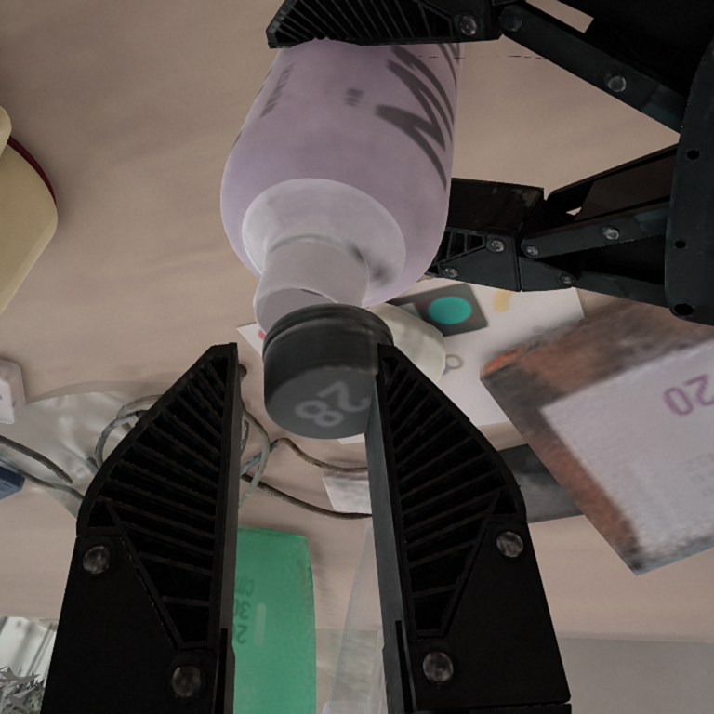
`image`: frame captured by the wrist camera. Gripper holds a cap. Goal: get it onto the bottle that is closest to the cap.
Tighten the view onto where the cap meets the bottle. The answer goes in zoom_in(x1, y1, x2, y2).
zoom_in(220, 210, 520, 510)
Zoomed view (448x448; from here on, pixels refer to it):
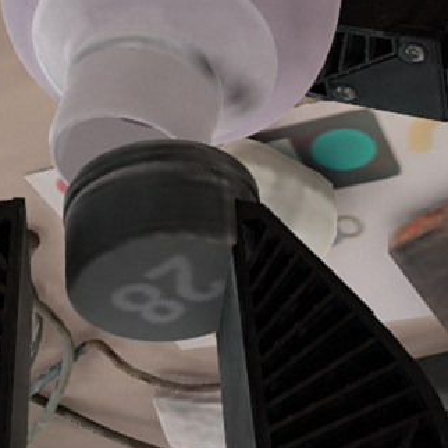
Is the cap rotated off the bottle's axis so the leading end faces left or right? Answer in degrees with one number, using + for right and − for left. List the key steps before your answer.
Leading end at [161, 203]
10 mm back along its center line: [165, 254]
If it were straight, that would be at [150, 253]
The difference has a component of 14.6 px right
At about 6.64 px/mm, that's 14.6 / 6.64 = 2.2 mm
Its back end leans asin(2.2 / 10) = 13° that way, so its leading end points left
Answer: -13
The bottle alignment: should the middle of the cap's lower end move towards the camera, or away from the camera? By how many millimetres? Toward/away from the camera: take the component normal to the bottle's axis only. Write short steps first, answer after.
Leading end at [161, 203], bottle at [124, 165]
Gap along the axis ≈ 3.9 mm
Pushed straight on, it lands at [166, 184]
Its miss has a component of 8.2 px away from the camera
Scale that way ≈ 4.06 px/mm
Offset = 8.2 / 4.06 = 2.0 mm
Answer: 2.0 mm towards
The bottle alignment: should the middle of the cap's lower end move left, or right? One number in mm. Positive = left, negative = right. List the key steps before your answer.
Leading end at [161, 203], bottle at [124, 165]
Gap along the axis ≈ 3.9 mm
Pushed straight on, it lands at [166, 184]
Its miss has a component of 44.9 px right
Scale that way ≈ 6.32 px/mm
Offset = 44.9 / 6.32 = 7.1 mm
Answer: 7.1
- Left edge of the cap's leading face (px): [63, 195]
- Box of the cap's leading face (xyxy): [63, 136, 258, 260]
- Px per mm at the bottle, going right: 6.4
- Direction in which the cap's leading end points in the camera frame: [-0.08, -0.79, 0.61]
